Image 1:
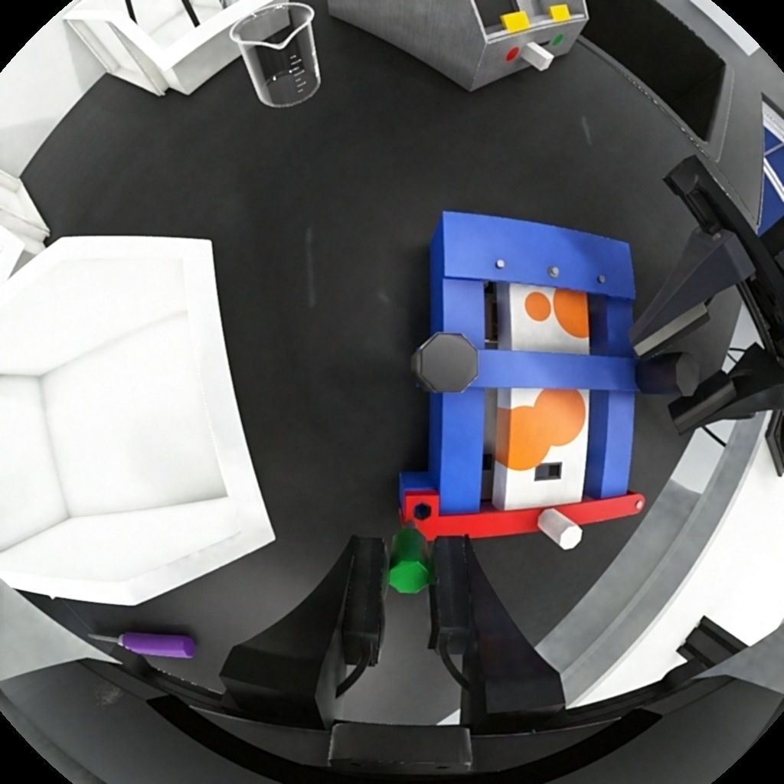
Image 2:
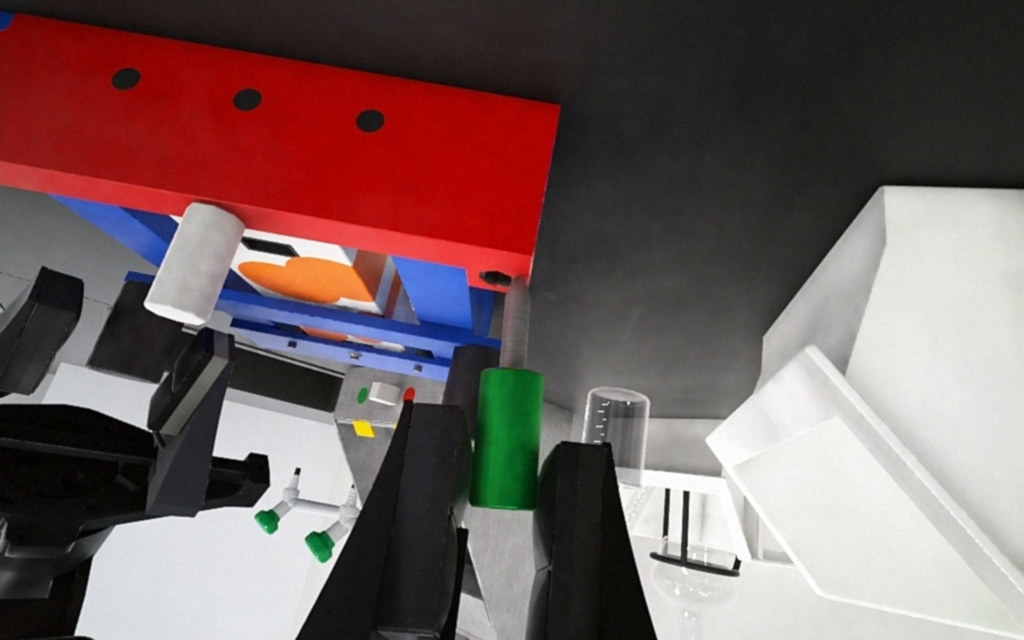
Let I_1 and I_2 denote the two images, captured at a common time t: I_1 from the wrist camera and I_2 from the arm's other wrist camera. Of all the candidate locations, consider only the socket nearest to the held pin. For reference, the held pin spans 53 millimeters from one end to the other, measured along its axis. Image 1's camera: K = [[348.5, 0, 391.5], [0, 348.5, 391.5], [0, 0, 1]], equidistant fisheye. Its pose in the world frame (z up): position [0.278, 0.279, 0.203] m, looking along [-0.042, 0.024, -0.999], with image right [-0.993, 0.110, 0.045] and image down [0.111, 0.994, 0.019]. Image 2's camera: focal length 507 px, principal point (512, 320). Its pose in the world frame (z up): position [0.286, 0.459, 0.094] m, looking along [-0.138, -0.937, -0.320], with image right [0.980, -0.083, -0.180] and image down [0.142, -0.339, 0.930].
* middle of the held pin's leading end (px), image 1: (410, 521)
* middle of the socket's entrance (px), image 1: (422, 511)
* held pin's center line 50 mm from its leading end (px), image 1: (408, 573)
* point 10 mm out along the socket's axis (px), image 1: (424, 518)
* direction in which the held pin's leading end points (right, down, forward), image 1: [0.06, -0.02, 1.00]
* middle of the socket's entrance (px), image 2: (497, 279)
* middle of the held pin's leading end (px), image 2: (519, 277)
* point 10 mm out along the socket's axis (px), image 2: (489, 315)
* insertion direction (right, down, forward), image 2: [0.18, -0.93, 0.32]
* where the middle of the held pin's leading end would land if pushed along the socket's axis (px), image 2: (519, 275)
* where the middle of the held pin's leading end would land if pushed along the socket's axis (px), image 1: (410, 520)
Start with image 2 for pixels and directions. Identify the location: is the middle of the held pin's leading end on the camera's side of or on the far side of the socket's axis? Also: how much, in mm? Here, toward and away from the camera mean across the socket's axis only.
camera's side, 5 mm
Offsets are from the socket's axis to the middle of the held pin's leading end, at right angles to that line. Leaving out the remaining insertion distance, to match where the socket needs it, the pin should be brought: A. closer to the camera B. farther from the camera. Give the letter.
B
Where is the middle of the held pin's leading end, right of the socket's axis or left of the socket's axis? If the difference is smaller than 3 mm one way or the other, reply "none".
right
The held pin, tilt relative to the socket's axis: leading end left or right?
left
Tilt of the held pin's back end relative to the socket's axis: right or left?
right
